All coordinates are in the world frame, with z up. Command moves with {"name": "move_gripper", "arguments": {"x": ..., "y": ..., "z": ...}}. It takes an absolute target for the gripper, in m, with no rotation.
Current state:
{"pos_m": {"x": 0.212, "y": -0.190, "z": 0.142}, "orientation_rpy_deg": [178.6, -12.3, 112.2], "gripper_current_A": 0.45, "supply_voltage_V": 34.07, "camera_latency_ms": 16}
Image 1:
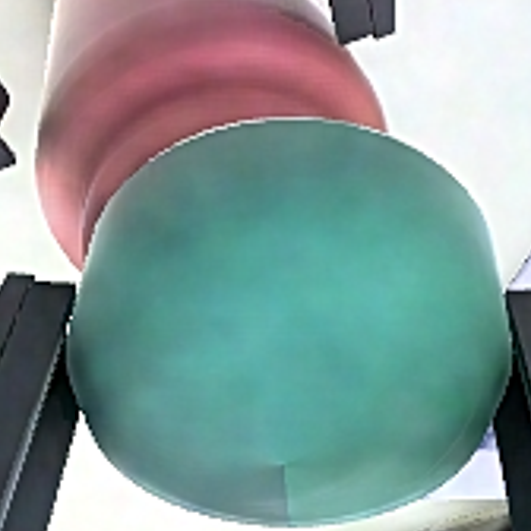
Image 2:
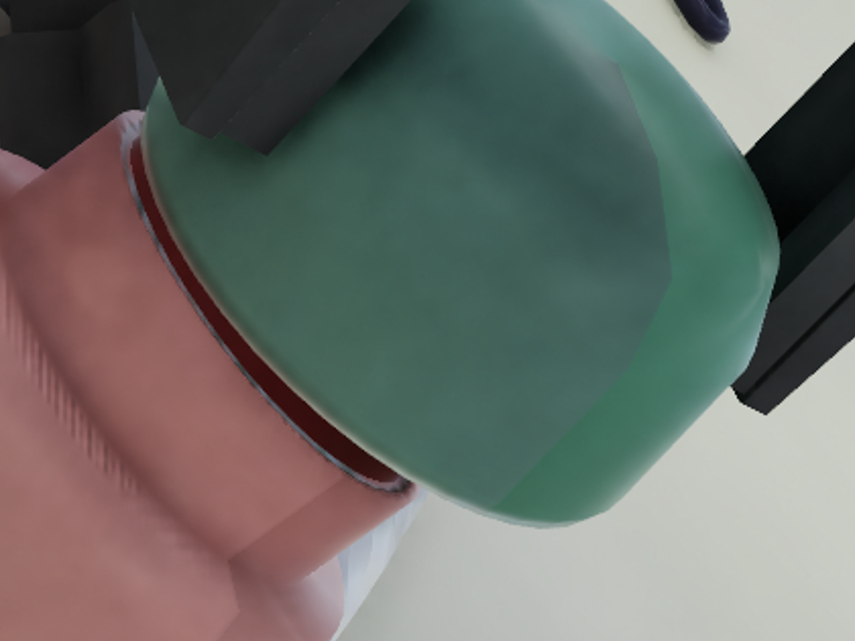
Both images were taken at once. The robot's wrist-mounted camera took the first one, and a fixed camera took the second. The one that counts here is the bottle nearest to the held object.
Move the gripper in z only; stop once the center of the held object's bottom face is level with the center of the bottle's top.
{"name": "move_gripper", "arguments": {"x": 0.212, "y": -0.190, "z": 0.132}}
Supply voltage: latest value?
34.07 V
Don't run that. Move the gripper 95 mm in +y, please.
{"name": "move_gripper", "arguments": {"x": 0.212, "y": -0.095, "z": 0.142}}
